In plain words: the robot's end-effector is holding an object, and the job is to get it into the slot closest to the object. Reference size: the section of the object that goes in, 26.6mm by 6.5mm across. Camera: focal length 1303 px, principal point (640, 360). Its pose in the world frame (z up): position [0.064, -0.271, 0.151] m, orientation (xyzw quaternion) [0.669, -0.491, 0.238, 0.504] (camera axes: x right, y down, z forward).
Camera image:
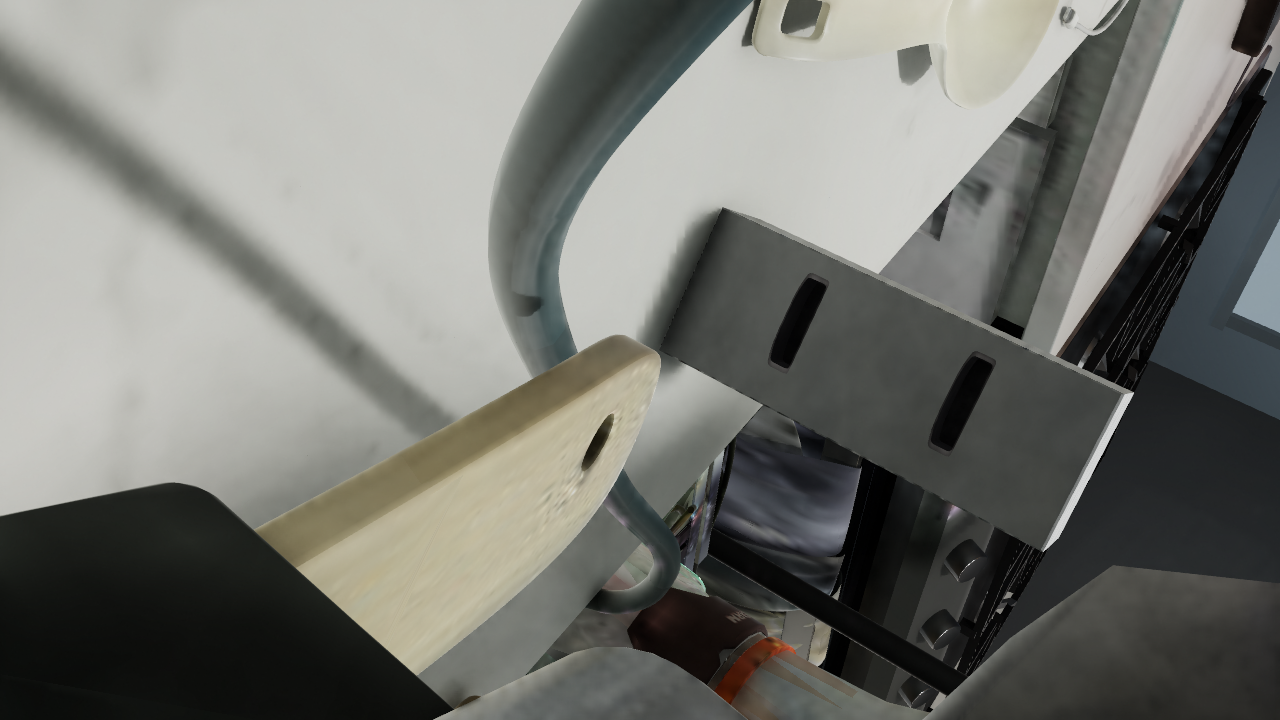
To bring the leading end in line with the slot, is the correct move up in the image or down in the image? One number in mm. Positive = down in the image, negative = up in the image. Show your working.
Leading end at (622, 417), slot at (959, 402)
Gap along the axis ≈ 223.4 mm
Pushed straight in, it lands at (962, 393)
Its miss has a component of 9.5 px up in the image
Scale that way ≈ 3.54 px/mm
Offset = 9.5 / 3.54 = 2.7 mm
Final answer: 2.7
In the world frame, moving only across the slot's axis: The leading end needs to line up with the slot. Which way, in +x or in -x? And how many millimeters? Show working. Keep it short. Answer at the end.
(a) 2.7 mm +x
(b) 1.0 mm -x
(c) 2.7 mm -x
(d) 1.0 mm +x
Move right ≈ -0.7 mm, along [0.44, 0.00, 0.90]
Move down in the image ≈ 2.7 mm, along [-0.90, 0.00, 0.44]
x: -0.7 × 0.44 + 2.7 × -0.9 = -2.7 mm
Final answer: c
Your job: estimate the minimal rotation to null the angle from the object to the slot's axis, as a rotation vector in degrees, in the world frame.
[-9, 0, -10]
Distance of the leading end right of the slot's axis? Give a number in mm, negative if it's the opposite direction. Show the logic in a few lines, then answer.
Leading end at (622, 417), slot at (959, 402)
Gap along the axis ≈ 223.4 mm
Pushed straight in, it lands at (962, 393)
Its miss has a component of 2.6 px right
Scale that way ≈ 3.58 px/mm
Offset = 2.6 / 3.58 = 0.7 mm
Final answer: 0.7
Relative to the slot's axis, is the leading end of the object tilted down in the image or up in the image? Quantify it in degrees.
12° up
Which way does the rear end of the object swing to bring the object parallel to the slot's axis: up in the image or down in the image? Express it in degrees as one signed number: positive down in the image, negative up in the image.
-12
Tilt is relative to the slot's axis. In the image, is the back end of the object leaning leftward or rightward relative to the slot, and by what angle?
Rightward, 3°
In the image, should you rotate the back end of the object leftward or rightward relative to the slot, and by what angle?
Leftward, 3°
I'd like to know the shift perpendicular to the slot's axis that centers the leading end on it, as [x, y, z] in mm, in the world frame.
[-2.7, 0.0, 0.5]
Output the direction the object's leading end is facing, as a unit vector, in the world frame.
[0.16, -0.97, -0.15]
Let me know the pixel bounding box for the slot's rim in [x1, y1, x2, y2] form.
[931, 357, 990, 450]
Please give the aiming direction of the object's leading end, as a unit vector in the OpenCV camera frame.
[0.35, -0.20, 0.91]
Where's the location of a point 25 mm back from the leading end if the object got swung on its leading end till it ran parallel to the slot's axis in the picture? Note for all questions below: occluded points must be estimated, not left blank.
(524, 424)
